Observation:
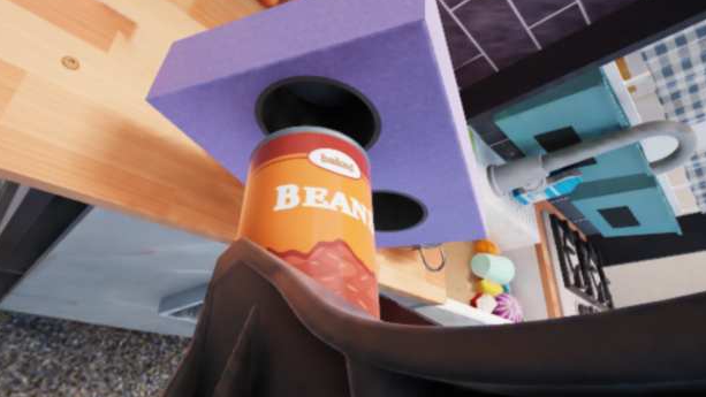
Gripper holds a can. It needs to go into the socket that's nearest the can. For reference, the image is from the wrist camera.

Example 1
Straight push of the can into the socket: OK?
No. Tilt the can's back end 5° left and 8° away from the camera, pivoting on its leading end. Then slide it straight in.
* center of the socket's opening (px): (318, 123)
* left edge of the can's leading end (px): (249, 162)
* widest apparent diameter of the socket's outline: 116 px
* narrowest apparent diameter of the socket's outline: 74 px
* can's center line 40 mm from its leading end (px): (306, 265)
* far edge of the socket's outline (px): (313, 156)
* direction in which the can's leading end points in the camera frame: [-0.04, -0.79, 0.61]
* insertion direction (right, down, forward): [0.07, -0.86, 0.51]
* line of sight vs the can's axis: 49°
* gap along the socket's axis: 22.5 mm
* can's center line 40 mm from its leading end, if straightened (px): (293, 270)
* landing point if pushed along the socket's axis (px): (318, 123)
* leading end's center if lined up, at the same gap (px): (310, 169)
